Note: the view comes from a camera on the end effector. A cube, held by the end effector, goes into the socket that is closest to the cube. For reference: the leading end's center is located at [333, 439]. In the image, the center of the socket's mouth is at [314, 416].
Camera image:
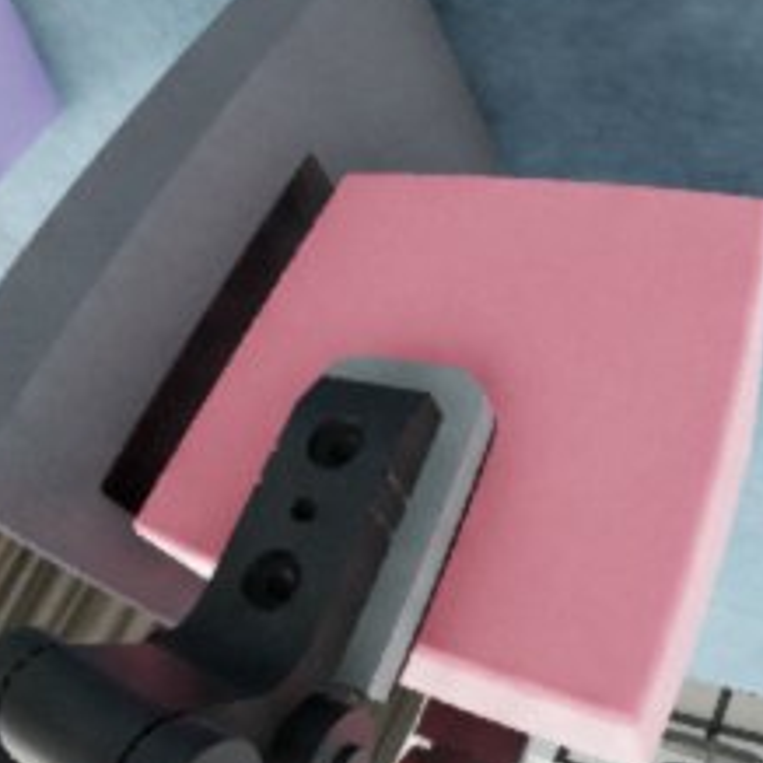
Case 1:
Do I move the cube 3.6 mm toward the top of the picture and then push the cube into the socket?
No. Swing the cube's tail end 3 deg nearer to the camera, pivoting on its leading end. Then make that move, and guide it straight in.

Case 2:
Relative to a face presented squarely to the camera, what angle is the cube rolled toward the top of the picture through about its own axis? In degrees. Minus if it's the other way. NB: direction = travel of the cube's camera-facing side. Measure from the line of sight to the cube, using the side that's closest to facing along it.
21

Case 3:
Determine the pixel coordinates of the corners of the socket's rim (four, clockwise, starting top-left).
[310, 149], [445, 370], [320, 636], [97, 490]

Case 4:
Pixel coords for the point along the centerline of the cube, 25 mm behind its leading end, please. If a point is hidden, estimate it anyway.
[453, 472]

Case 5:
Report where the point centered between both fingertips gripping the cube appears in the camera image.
[490, 506]

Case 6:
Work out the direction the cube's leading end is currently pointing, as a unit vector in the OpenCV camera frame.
[-0.82, -0.18, 0.54]

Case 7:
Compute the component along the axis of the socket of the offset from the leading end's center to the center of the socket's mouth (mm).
5.4

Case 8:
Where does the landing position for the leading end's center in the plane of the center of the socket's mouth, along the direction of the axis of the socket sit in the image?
[311, 434]

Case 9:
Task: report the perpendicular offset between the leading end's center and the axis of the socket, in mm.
3.6
